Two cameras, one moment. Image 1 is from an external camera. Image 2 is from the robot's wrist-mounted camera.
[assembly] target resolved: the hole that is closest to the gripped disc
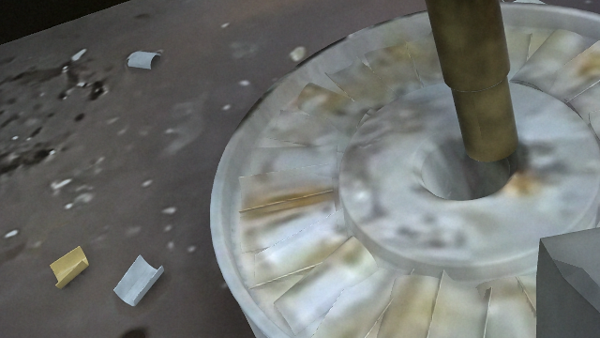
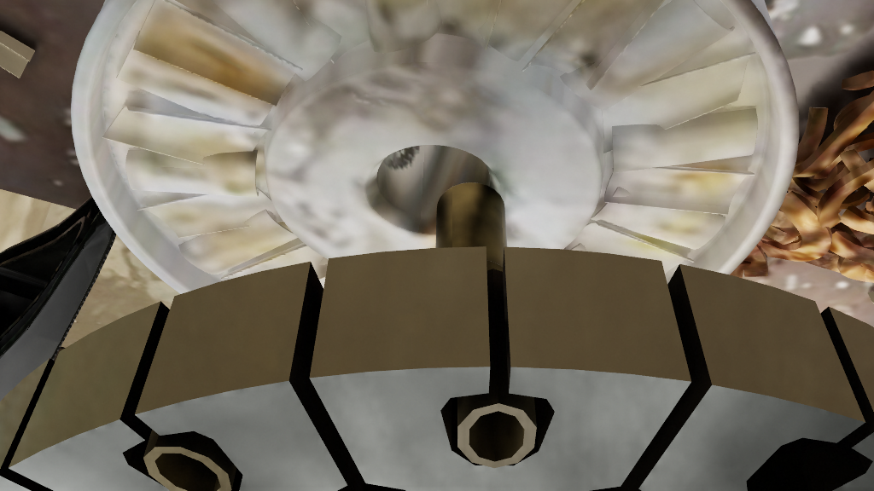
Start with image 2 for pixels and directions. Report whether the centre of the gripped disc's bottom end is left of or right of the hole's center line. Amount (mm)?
7.3 mm right
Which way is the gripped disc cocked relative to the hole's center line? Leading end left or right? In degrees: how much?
1 deg left
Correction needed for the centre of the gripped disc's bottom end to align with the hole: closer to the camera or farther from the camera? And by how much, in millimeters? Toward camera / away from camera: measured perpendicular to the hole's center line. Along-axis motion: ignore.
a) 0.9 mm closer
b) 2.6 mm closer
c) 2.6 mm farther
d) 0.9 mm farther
b
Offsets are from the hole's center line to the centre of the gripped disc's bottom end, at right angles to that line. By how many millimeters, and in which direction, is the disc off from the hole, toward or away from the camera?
2.6 mm away from the camera
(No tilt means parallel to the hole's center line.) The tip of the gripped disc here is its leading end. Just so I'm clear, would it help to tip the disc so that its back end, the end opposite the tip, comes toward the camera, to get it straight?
No
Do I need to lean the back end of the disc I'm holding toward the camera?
No.
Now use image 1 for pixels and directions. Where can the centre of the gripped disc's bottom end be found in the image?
(491, 145)
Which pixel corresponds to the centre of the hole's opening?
(463, 161)
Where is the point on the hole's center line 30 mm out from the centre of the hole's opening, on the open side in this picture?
(454, 67)
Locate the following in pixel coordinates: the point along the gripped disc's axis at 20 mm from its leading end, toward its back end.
(478, 79)
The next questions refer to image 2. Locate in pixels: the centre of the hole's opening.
(433, 192)
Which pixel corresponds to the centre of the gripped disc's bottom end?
(470, 208)
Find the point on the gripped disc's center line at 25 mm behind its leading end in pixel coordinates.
(472, 302)
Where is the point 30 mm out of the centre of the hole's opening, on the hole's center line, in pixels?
(427, 324)
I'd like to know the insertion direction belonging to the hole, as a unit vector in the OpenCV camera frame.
[0.03, -0.79, 0.61]
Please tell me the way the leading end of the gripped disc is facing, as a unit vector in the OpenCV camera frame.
[0.02, -0.68, 0.73]
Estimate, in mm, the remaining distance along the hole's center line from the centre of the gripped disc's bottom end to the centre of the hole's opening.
1.4 mm
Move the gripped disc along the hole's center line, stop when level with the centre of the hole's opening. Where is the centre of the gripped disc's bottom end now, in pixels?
(470, 202)
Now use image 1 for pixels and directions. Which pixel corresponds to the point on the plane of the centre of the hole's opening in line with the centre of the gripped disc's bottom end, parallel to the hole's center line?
(492, 149)
